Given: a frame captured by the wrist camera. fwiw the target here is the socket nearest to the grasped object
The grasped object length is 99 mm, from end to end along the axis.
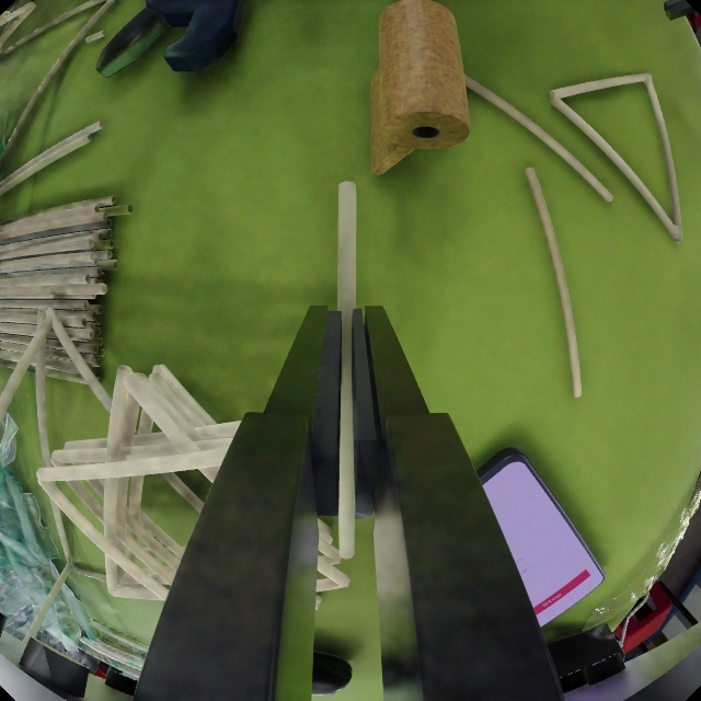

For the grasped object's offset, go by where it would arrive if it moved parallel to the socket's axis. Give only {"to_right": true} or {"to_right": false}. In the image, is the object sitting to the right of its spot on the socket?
{"to_right": false}
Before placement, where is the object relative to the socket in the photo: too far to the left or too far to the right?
It's too far to the left.
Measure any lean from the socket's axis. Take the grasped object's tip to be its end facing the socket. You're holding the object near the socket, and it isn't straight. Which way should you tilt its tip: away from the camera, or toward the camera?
toward
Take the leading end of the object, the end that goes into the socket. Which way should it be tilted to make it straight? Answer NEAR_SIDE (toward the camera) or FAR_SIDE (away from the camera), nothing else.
NEAR_SIDE
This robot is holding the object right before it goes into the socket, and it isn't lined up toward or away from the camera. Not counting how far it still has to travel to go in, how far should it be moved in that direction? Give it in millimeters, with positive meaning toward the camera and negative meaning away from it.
-3.9 mm
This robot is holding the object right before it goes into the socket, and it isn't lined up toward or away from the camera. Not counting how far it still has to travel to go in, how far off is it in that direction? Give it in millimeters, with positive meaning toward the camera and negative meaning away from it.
+3.9 mm
